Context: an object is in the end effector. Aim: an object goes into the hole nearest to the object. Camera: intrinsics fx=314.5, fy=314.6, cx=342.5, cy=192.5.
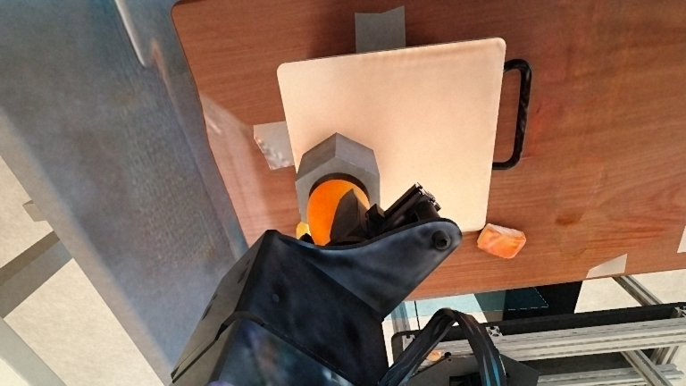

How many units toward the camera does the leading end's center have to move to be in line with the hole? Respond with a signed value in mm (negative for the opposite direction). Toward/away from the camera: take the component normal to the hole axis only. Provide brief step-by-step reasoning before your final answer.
Leading end at (338, 207), hole at (338, 200)
Gap along the axis ≈ 6.6 mm
Pushed straight in, it lands at (338, 202)
Its miss has a component of 2.1 px away from the camera
Scale that way ≈ 1.41 px/mm
Offset = 2.1 / 1.41 = 1.5 mm
Final answer: 1.5

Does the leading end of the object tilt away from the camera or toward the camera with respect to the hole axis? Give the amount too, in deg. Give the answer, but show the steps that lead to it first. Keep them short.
If it were straight, the object would be seen about 31° from end-on
It's seen about 24° from end-on
Its back end leans 31 - 24 = 7° toward the camera, so its leading end points away from the camera
Final answer: Away, 7°
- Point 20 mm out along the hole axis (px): (338, 217)
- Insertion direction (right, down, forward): [-0.01, -0.47, 0.88]
